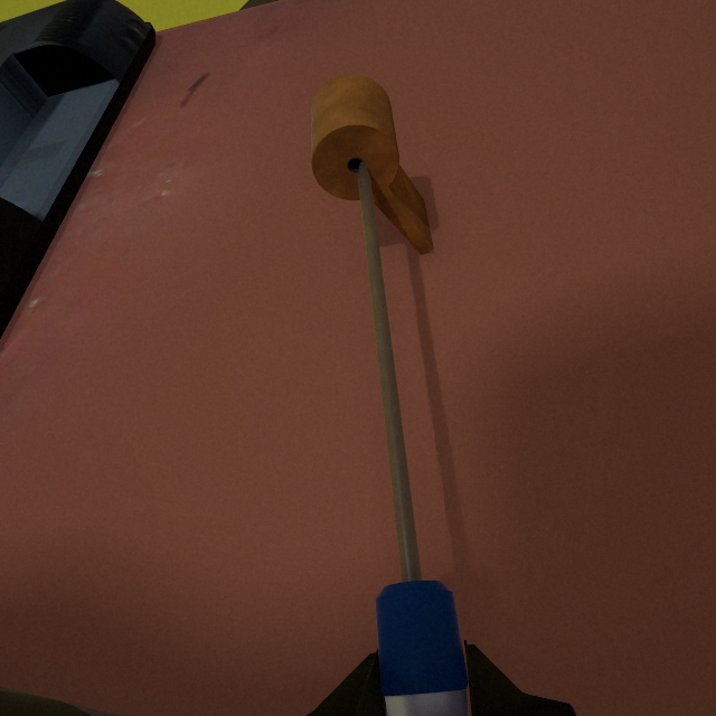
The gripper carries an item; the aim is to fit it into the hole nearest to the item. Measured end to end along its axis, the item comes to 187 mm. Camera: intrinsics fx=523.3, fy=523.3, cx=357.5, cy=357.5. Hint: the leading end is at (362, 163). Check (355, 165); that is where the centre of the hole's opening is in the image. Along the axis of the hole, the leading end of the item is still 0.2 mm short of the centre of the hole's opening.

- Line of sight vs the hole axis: 35°
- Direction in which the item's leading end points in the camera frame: [-0.07, -0.85, 0.53]
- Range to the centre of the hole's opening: 18.4 cm
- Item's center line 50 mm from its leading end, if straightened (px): (372, 274)
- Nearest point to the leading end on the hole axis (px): (355, 165)
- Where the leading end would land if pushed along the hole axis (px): (362, 163)
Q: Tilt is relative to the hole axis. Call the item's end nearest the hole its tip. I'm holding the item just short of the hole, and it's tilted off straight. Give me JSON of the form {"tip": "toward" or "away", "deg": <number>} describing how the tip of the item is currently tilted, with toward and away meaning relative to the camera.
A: {"tip": "toward", "deg": 3}
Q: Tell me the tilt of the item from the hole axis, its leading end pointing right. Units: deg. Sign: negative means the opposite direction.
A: -1
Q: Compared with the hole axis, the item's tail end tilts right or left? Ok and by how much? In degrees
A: Right, 1°
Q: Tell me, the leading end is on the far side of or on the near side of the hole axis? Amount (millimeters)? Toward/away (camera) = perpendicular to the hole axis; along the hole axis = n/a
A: Near side, 0.3 mm
